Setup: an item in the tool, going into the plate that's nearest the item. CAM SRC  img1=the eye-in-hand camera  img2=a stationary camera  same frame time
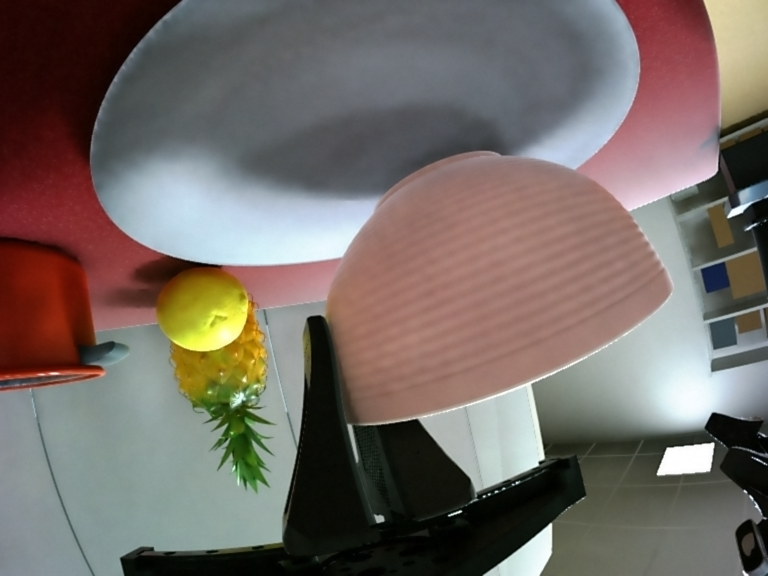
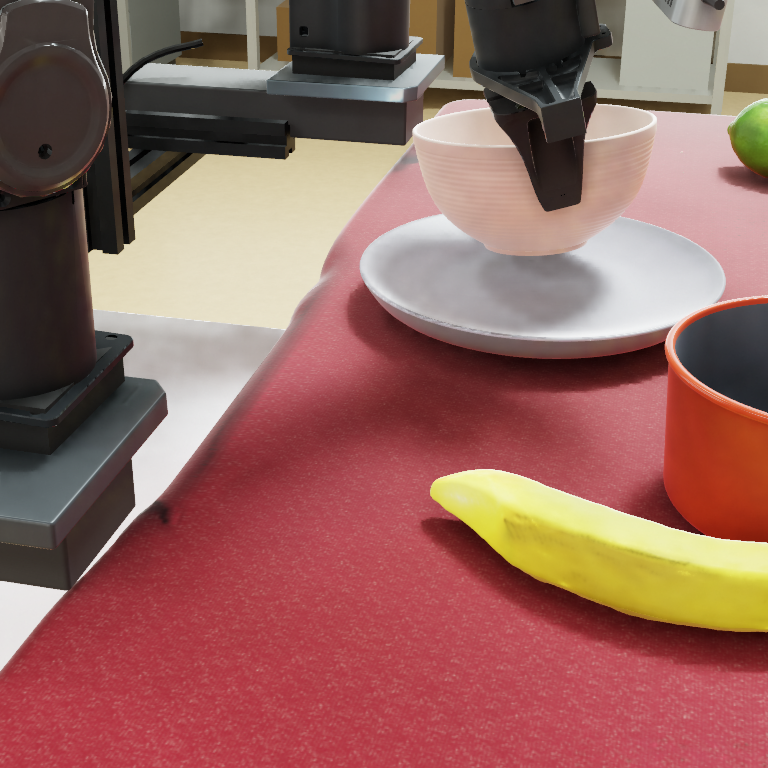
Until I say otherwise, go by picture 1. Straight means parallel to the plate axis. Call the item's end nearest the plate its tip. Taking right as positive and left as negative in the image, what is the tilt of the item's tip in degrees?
-8.0°
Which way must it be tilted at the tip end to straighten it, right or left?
right
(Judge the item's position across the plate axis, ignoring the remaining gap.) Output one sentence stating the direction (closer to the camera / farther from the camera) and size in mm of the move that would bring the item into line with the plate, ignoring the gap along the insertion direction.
Move it 14.6 mm closer to the camera.
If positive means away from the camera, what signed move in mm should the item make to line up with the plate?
-14.6 mm
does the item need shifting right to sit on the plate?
no
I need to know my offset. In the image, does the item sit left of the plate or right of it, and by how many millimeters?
Right of it, 22.1 mm
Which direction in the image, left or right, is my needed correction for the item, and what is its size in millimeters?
Left, 22.1 mm
